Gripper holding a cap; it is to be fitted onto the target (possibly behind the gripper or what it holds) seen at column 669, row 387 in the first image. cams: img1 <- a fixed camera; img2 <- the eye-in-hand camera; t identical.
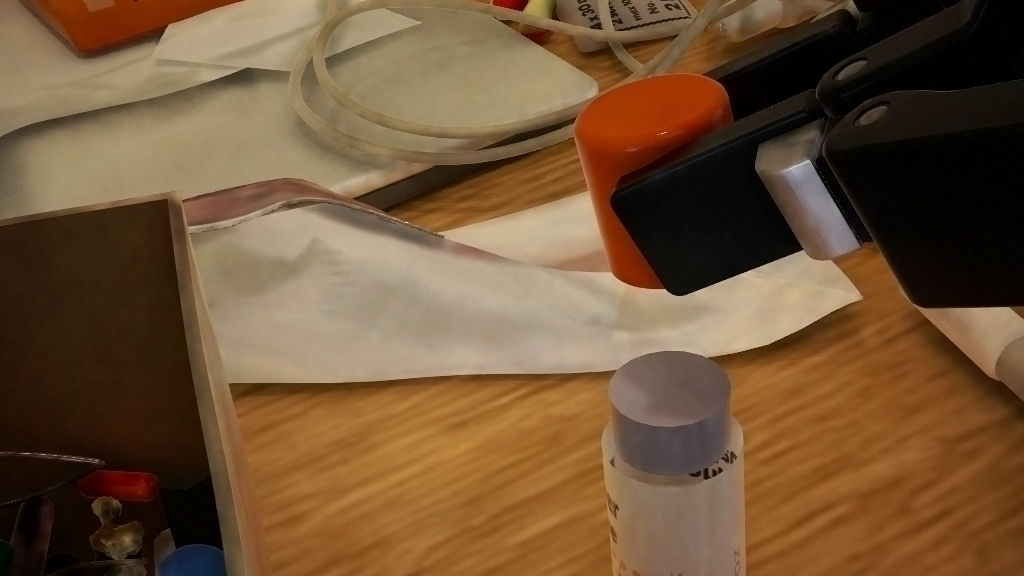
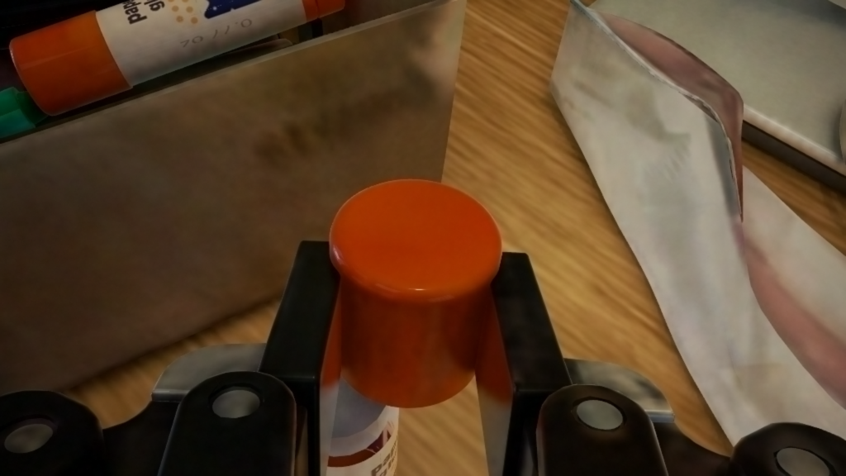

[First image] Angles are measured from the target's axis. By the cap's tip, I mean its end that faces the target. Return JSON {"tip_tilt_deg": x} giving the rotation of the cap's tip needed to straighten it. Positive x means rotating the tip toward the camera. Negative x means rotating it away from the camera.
{"tip_tilt_deg": -4}

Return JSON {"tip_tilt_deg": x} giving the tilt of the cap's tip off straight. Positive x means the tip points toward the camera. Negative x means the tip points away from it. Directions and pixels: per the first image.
{"tip_tilt_deg": 4}

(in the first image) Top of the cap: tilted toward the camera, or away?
Away

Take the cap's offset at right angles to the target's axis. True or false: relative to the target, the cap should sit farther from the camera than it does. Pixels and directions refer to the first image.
False

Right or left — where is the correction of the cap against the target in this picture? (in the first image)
Left

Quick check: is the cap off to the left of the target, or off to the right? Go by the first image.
It's off to the right.

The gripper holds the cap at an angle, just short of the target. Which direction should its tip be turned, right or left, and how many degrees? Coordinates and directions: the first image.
Left, 10 degrees

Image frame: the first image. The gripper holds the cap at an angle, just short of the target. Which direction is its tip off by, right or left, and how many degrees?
Right, 10 degrees
